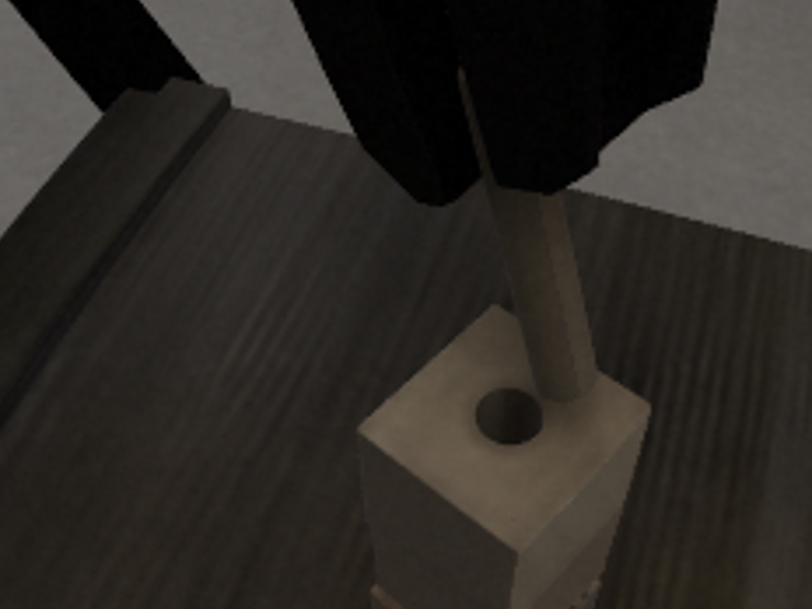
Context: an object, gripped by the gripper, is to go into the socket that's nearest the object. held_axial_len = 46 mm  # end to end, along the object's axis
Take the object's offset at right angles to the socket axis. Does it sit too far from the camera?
Yes.

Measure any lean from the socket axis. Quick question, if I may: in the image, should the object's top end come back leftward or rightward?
It should come back 17° rightward.

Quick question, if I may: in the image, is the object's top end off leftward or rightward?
It is off 17° leftward.

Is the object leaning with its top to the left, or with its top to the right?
Top to the left

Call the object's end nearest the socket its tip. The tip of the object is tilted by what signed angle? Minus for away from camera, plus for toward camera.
+11°

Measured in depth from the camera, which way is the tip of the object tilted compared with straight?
Toward the camera

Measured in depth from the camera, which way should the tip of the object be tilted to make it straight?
Away from the camera

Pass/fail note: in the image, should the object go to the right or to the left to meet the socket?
To the left

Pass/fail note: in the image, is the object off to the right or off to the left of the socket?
Off to the right

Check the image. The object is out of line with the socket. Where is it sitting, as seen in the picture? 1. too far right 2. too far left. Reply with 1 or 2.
1
